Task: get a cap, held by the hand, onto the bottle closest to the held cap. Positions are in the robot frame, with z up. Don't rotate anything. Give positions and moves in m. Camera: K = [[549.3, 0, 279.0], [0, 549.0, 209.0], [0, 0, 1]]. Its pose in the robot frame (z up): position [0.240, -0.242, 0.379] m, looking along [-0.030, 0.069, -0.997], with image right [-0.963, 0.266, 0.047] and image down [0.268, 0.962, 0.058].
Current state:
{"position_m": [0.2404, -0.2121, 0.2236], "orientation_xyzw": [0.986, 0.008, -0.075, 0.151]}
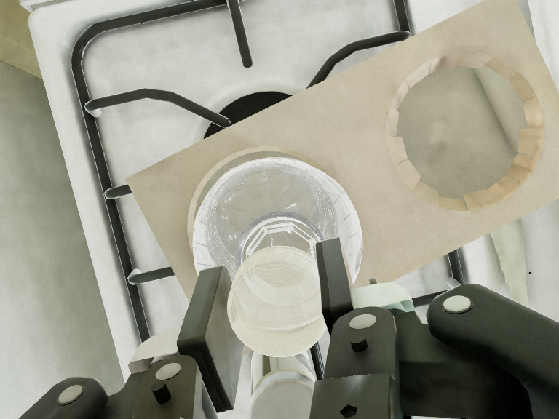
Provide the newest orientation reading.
[0.986, 0.008, -0.075, 0.151]
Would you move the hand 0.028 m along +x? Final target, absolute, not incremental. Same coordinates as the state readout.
[0.2684, -0.2121, 0.2236]
